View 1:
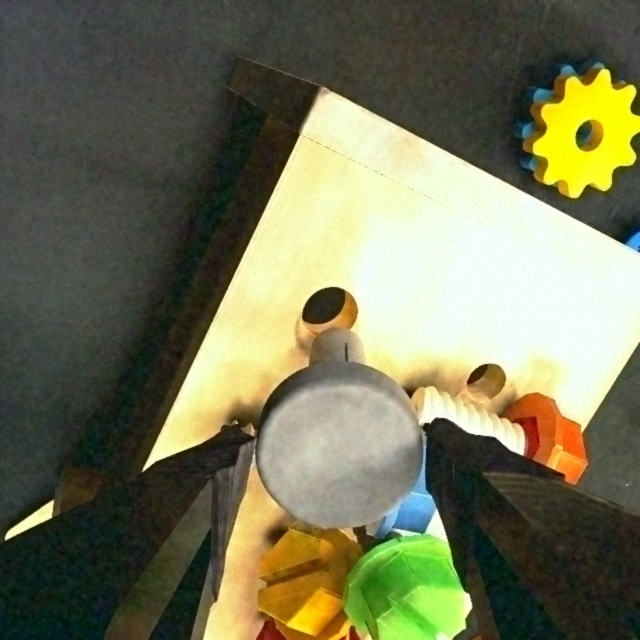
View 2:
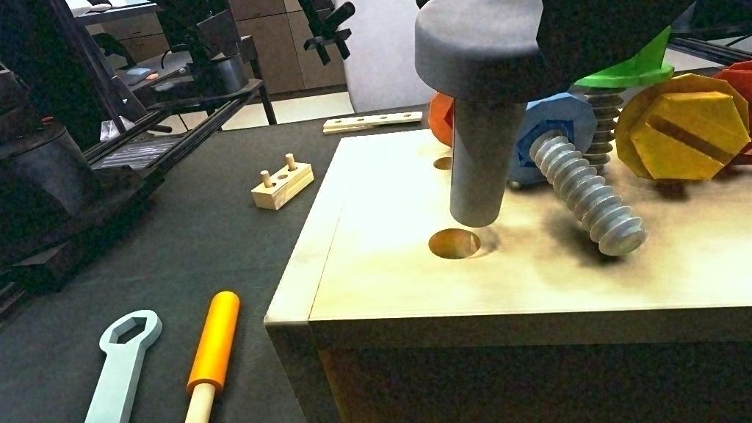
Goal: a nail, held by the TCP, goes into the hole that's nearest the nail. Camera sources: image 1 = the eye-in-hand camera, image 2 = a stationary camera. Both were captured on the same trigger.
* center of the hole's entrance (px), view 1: (330, 314)
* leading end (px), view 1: (337, 352)
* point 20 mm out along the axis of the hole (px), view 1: (351, 344)
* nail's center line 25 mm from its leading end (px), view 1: (338, 392)
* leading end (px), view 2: (473, 209)
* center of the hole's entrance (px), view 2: (454, 242)
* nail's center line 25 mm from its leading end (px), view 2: (483, 140)
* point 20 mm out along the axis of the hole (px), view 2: (451, 184)
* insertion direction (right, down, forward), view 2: [0.14, 0.84, 0.53]
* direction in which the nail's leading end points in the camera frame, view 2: [0.09, 0.67, 0.74]
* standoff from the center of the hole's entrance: 9.7 mm
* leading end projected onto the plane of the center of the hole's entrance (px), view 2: (474, 236)
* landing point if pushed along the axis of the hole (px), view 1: (327, 337)
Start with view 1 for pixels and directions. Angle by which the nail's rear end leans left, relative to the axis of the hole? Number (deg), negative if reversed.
+15
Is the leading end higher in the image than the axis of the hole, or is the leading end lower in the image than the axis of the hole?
lower
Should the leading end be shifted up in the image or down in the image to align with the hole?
up
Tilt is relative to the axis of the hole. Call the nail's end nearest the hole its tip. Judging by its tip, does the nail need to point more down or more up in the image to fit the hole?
up
